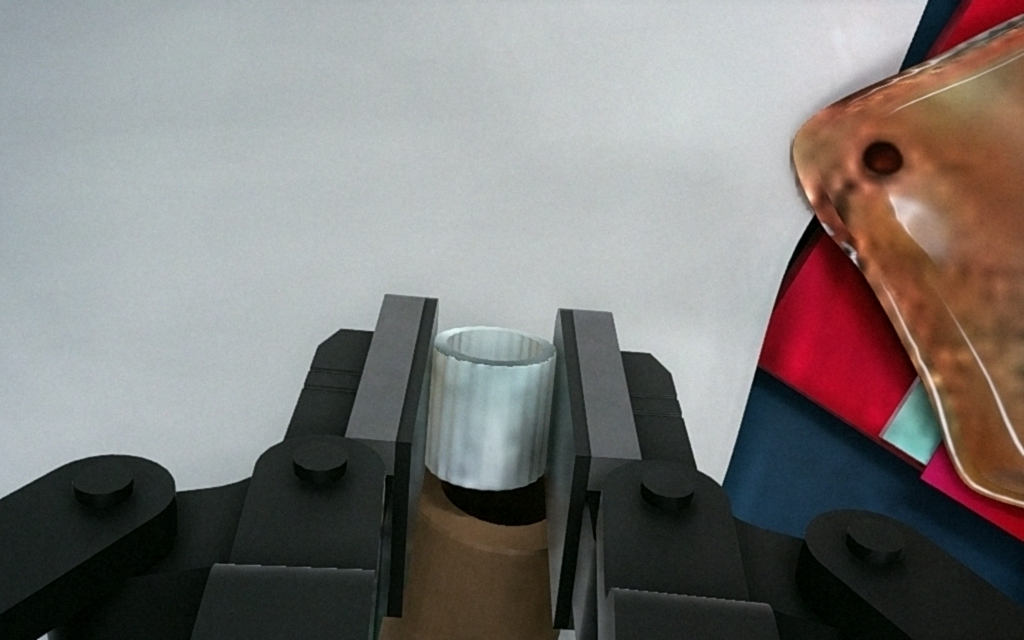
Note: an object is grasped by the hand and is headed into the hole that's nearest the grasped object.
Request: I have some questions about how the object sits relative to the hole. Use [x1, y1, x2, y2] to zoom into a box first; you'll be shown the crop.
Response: [320, 280, 680, 640]
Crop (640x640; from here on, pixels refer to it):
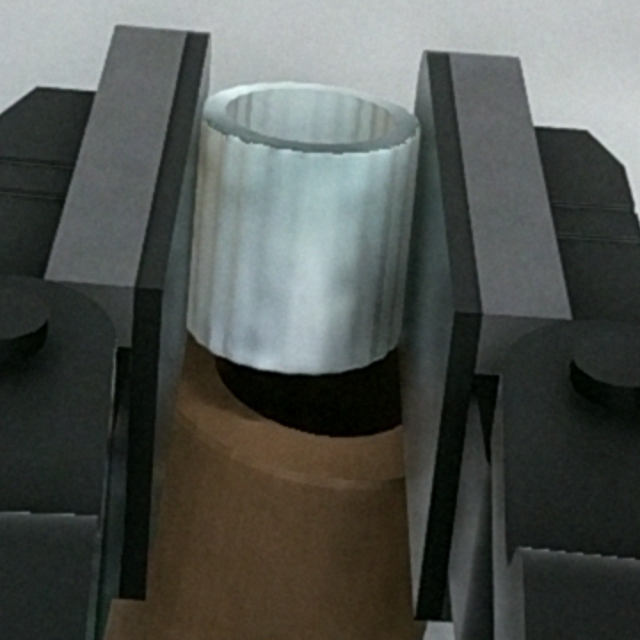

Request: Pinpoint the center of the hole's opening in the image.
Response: [319, 371]

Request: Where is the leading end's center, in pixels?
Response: [291, 331]

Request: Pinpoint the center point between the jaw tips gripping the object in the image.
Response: [304, 205]

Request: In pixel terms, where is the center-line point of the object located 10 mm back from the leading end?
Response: [303, 202]

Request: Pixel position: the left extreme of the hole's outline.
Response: [215, 346]

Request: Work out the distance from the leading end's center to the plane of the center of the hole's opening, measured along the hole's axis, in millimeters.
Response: 7.7

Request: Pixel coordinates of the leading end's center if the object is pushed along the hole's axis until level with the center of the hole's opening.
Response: [271, 417]

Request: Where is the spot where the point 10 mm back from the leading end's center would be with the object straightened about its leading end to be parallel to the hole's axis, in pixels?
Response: [319, 214]

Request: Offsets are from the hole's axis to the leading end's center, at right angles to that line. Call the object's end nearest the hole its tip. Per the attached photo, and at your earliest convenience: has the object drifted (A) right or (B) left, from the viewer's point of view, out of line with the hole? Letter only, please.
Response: B

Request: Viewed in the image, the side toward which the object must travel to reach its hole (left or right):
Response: Right

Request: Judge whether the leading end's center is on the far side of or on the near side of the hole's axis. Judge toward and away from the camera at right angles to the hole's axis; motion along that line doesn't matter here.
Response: Near side

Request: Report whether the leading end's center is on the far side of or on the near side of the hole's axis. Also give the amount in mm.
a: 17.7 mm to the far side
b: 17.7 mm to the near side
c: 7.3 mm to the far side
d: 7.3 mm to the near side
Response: d

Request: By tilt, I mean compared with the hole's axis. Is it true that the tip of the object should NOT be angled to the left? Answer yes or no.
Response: no

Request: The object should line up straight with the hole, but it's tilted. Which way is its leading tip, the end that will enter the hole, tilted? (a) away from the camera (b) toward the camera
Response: b

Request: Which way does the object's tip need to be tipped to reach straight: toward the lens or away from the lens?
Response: Away from the lens, by 9°.
